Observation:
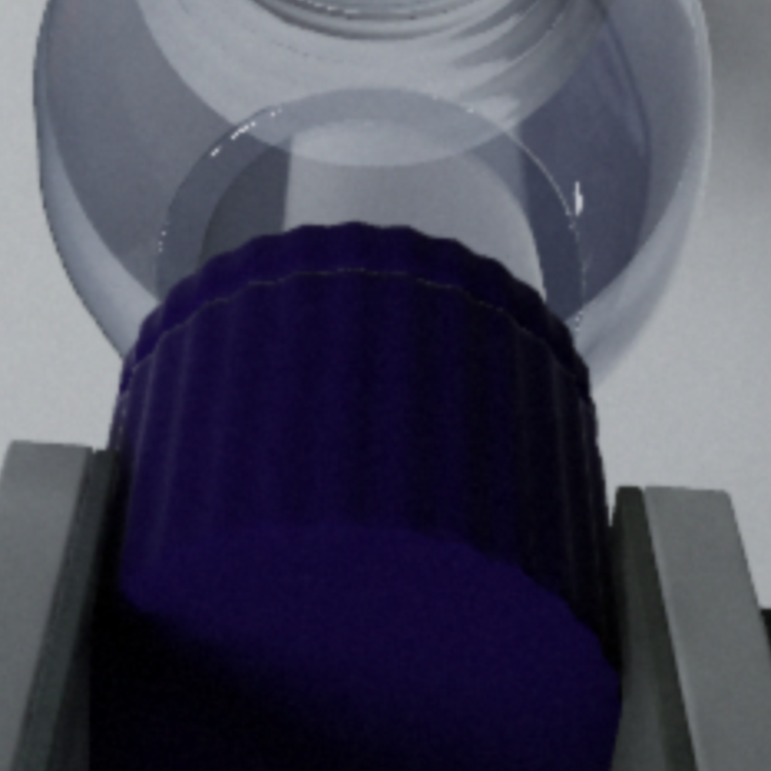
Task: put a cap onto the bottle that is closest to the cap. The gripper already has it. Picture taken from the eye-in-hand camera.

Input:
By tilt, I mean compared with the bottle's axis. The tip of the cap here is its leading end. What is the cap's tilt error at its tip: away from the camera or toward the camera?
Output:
The tip is off by 13° toward the camera.
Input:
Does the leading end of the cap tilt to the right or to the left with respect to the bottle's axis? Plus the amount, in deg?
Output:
0°
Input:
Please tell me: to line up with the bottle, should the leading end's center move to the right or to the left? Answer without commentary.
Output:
Right
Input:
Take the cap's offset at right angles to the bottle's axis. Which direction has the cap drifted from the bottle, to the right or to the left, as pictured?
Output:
It has drifted to the left.
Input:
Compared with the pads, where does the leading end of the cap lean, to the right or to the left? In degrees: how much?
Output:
0°
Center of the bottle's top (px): (368, 293)
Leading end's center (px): (355, 408)
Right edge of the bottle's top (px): (586, 299)
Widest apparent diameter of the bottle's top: 435 px
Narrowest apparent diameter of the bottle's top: 391 px
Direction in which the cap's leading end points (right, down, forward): [0.04, -0.51, 0.86]
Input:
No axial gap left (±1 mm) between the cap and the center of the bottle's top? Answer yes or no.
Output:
No
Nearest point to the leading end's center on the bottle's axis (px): (366, 409)
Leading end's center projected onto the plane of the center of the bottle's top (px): (358, 291)
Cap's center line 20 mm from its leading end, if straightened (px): (349, 593)
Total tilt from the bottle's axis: 13°
